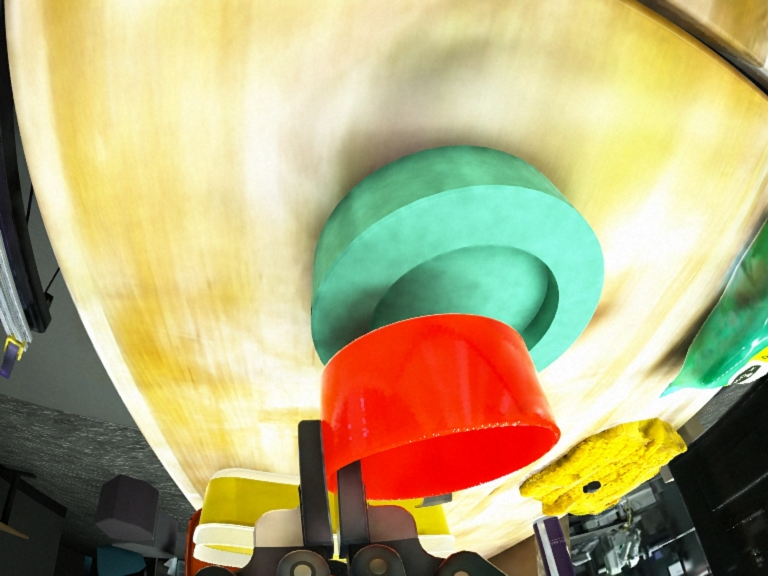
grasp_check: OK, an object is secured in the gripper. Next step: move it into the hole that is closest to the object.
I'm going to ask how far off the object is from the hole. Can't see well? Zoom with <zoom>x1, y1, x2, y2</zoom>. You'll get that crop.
<zoom>190, 100, 650, 560</zoom>
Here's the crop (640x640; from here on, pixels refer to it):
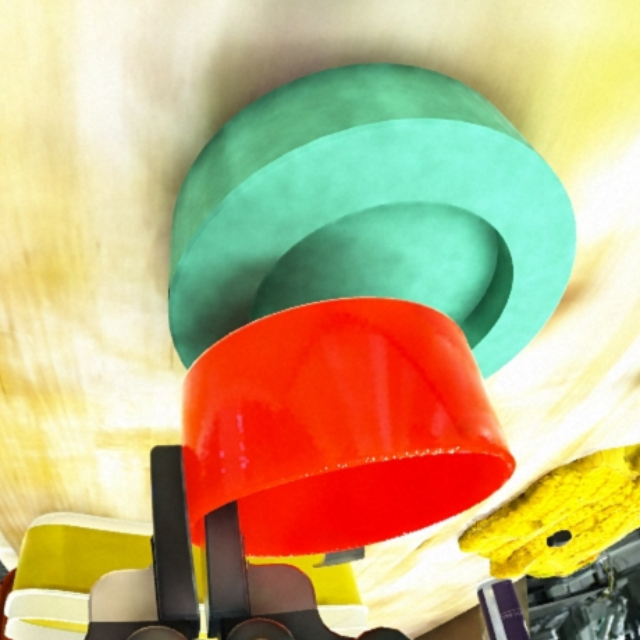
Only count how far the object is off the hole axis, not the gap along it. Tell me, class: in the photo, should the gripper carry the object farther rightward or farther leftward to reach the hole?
It should carry it farther rightward.
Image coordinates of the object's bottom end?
[325, 383]
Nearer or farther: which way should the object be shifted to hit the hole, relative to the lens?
Farther
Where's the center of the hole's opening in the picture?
[387, 314]
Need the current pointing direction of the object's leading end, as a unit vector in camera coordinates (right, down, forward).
[-0.13, -0.74, 0.66]
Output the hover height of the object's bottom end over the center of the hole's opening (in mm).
22
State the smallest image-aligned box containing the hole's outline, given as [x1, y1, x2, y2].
[248, 201, 512, 394]
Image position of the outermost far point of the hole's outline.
[401, 387]
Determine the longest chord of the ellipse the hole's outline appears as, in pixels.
274
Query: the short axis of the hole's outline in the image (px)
180
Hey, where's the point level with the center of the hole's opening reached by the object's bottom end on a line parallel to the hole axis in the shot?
[311, 319]
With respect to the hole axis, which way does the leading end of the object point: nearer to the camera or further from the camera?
Nearer
